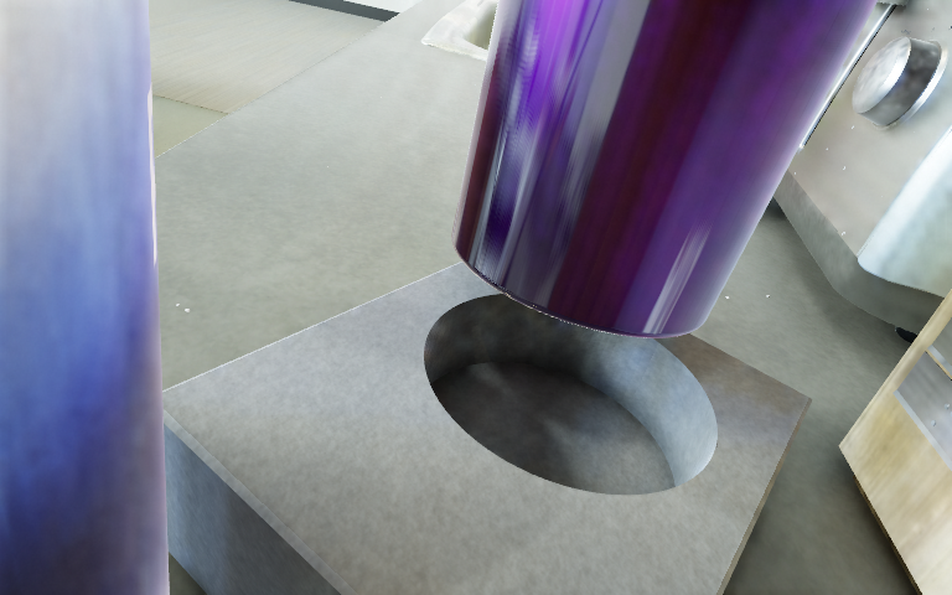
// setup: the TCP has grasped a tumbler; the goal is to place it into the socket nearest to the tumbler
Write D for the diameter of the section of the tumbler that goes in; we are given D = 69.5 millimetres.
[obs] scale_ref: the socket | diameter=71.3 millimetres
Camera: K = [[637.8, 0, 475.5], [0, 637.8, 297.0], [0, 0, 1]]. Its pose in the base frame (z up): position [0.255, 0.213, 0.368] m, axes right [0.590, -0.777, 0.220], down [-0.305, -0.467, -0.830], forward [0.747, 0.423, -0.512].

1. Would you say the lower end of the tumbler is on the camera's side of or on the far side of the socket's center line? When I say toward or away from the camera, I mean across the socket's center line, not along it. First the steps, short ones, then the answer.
Leading end at (576, 272), socket at (570, 375)
Gap along the axis ≈ 15.7 mm
Pushed straight in, it lands at (559, 321)
Its miss has a component of 46.3 px away from the camera
Scale that way ≈ 2.12 px/mm
Offset = 46.3 / 2.12 = 21.8 mm
Answer: far side

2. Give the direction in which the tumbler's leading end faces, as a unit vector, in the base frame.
[-0.11, -0.04, -0.99]

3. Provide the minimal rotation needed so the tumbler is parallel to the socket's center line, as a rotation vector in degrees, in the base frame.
[2, -6, 0]

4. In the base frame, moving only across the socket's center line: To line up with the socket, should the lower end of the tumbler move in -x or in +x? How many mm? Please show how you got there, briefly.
Move right ≈ 7.4 mm, along [0.33, -0.94, 0.00]
Move away from the camera ≈ -21.8 mm, along [0.94, 0.33, 0.00]
x: 7.4 × 0.33 + -21.8 × 0.94 = -18.0 mm
Answer: 18.0 mm -x

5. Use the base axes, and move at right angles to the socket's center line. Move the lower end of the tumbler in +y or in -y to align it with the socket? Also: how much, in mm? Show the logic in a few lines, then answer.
Move right ≈ 7.4 mm, along [0.33, -0.94, 0.00]
Move away from the camera ≈ -21.8 mm, along [0.94, 0.33, 0.00]
y: 7.4 × -0.94 + -21.8 × 0.33 = -14.2 mm
Answer: 14.2 mm -y

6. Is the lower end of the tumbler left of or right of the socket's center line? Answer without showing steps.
left

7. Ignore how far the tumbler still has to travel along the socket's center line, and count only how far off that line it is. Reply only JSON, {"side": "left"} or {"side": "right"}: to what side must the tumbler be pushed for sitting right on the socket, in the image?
{"side": "right"}

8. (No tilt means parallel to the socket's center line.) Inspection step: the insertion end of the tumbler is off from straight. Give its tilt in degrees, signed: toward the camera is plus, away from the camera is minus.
6°

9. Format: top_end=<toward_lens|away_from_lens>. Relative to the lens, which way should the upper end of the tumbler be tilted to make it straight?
top_end=toward_lens

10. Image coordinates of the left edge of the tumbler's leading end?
(456, 230)

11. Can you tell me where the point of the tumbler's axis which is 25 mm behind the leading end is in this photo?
(609, 179)

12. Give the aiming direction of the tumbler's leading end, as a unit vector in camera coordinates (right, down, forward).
[-0.25, 0.87, 0.41]

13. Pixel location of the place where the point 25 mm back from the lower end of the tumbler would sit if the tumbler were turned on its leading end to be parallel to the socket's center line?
(608, 182)

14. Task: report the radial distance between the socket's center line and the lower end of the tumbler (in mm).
23.1
